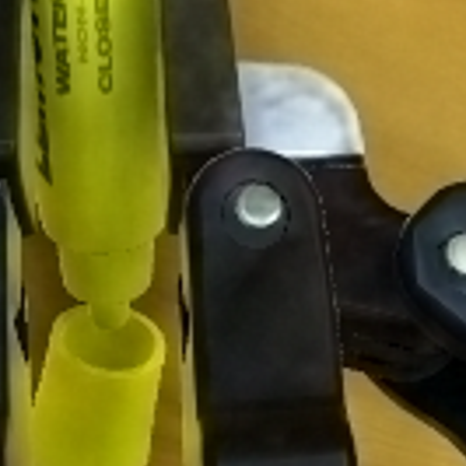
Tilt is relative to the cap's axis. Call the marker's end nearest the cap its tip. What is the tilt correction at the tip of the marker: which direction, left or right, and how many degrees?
Left, 11°

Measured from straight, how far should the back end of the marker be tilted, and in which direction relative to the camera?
2°, away from the camera

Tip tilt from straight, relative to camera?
2° away from the camera.

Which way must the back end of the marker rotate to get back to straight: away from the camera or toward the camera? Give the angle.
Away from the camera, 2°

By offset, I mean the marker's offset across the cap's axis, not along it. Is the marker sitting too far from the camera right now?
Yes

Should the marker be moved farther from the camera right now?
No

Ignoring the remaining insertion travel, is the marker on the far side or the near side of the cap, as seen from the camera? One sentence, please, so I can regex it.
It is on the far side.
